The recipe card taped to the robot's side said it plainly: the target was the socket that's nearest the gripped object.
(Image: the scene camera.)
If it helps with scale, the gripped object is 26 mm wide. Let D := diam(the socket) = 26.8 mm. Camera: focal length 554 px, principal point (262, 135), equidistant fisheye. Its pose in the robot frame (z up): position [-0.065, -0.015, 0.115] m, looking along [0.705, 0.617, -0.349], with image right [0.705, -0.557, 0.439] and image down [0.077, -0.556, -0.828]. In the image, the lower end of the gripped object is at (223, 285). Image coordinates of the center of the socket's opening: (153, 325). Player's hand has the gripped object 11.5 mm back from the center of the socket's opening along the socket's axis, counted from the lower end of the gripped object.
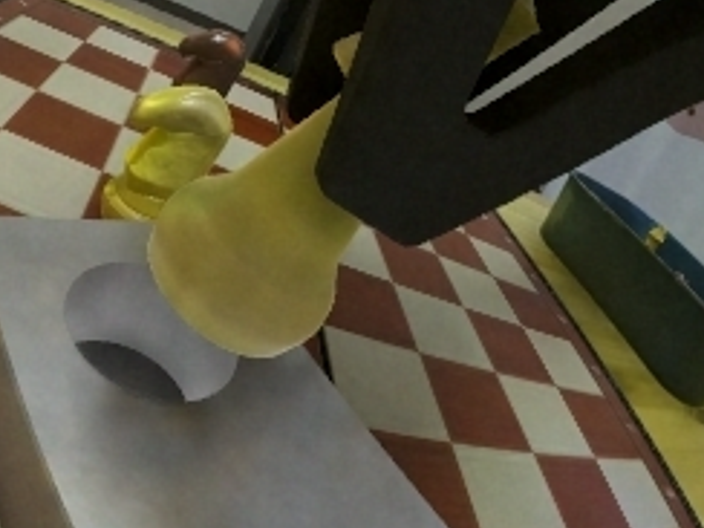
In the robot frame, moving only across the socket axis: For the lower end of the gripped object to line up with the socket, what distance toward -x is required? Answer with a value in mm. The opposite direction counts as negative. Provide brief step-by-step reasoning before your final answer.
Move to the right ≈ -5.8 mm, along [0.63, -0.77, 0.00]
Move further from the camera ≈ -1.4 mm, along [0.77, 0.63, 0.00]
x: -5.8 × 0.63 + -1.4 × 0.77 = -4.7 mm
Answer: 4.7
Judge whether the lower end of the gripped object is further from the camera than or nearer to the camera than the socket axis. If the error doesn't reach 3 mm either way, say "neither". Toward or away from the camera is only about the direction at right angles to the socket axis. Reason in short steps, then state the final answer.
Lower end at (223, 285), socket at (153, 325)
Gap along the axis ≈ 11.5 mm
Pushed straight in, it lands at (191, 339)
Its miss has a component of 6.6 px further from the camera
Scale that way ≈ 4.56 px/mm
Offset = 6.6 / 4.56 = 1.4 mm
Answer: neither
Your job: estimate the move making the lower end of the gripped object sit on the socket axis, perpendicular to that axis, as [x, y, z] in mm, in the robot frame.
[-4.8, 3.5, 0.0]
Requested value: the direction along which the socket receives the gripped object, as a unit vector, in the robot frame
[0.00, 0.00, -1.00]
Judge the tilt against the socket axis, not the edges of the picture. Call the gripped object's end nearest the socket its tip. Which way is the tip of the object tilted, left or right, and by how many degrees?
Left, 11 degrees
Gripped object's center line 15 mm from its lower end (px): (293, 209)
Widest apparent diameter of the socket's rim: 185 px
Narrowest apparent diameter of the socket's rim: 124 px
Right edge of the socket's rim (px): (235, 369)
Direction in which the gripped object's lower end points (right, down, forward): [-0.61, 0.74, 0.29]
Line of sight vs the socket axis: 47°
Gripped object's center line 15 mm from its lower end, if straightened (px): (273, 199)
